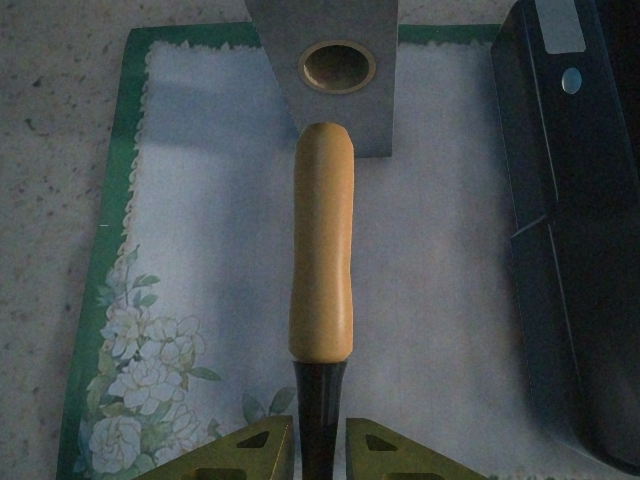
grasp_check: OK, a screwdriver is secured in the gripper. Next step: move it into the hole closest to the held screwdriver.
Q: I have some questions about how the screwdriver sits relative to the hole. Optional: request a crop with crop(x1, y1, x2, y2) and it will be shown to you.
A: crop(90, 0, 480, 390)
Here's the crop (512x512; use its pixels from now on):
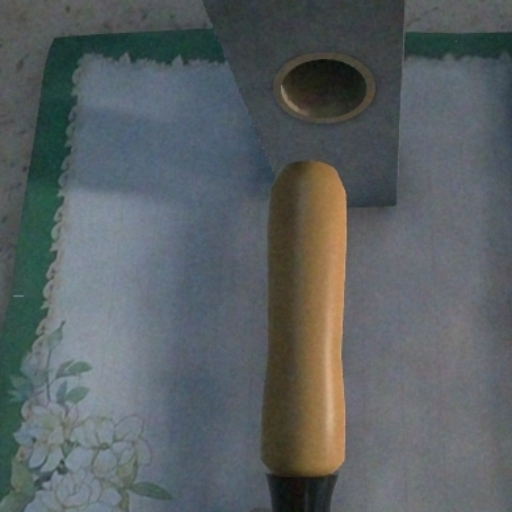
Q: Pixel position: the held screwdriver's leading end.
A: (307, 169)
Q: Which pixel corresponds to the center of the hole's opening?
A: (323, 91)
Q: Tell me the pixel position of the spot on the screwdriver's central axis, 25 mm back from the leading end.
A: (305, 299)
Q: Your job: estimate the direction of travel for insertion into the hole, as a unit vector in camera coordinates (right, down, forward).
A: [0.03, -0.97, 0.25]
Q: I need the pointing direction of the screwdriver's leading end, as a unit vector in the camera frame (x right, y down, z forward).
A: [0.02, -0.99, 0.16]
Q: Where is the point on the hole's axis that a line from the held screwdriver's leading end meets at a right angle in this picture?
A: (322, 150)
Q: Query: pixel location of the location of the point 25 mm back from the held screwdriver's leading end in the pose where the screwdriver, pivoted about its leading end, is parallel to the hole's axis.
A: (303, 296)
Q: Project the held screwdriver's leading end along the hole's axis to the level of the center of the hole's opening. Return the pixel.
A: (309, 113)
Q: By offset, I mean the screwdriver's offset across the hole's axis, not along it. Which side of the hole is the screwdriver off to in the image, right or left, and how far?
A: Left, 2.6 mm
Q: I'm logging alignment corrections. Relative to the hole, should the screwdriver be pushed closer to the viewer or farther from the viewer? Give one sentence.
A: It should be pushed closer to the viewer.
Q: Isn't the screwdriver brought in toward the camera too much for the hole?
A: No
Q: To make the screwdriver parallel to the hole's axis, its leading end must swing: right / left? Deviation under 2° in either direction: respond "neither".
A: neither
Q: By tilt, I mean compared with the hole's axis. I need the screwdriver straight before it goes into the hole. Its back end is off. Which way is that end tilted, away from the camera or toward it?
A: Away from the camera.
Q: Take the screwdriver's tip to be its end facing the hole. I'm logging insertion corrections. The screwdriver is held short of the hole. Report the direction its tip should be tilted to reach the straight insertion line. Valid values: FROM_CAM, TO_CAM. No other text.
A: FROM_CAM
